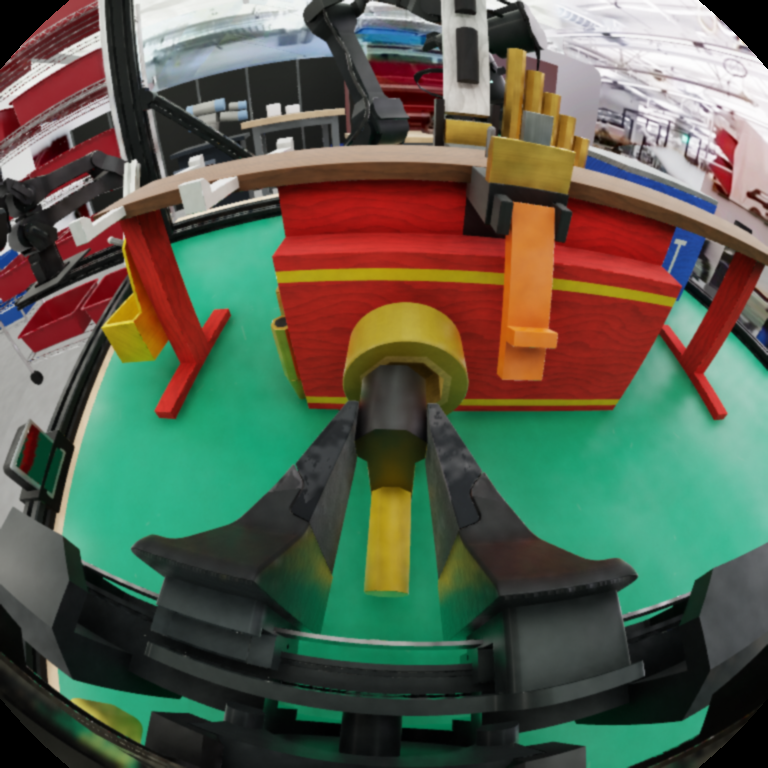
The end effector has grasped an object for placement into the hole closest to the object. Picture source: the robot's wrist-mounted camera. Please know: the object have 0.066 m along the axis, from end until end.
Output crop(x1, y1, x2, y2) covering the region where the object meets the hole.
crop(250, 230, 620, 600)
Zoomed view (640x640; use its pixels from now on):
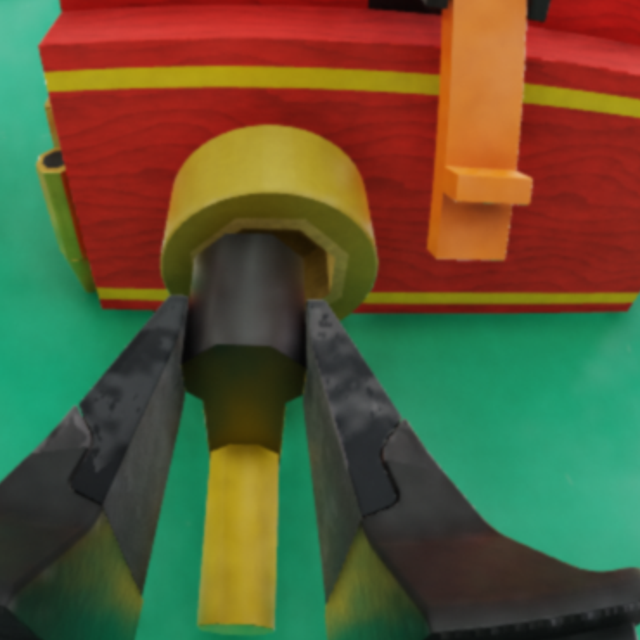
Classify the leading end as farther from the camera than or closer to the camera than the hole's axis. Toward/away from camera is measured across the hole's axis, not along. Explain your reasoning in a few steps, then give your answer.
Leading end at (249, 271), hole at (269, 275)
Gap along the axis ≈ 2.7 mm
Pushed straight in, it lands at (249, 262)
Its miss has a component of 13.2 px closer to the camera
Scale that way ≈ 3.2 px/mm
Offset = 13.2 / 3.2 = 4.1 mm
Answer: closer
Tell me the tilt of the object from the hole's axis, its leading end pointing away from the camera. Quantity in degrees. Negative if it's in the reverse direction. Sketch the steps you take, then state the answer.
Leading end at (249, 271)
50 mm back along its center line: (237, 501)
If it were straight, that would be at (241, 502)
The difference has a component of 0.8 px closer to the camera
At about 2.16 px/mm, that's 0.8 / 2.16 = 0.4 mm
Its rear end leans asin(0.4 / 50) = 0° that way
Answer: 0
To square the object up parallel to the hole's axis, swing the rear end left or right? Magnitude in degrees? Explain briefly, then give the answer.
Leading end at (249, 271)
50 mm back along its center line: (237, 501)
If it were straight, that would be at (241, 502)
The difference has a component of 4.1 px left
At about 6.31 px/mm, that's 4.1 / 6.31 = 0.6 mm
Its rear end leans asin(0.6 / 50) = 1° that way, so its leading end points right
Answer: right, 1°
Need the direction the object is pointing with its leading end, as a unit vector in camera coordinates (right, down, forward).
[0.05, -0.72, 0.69]
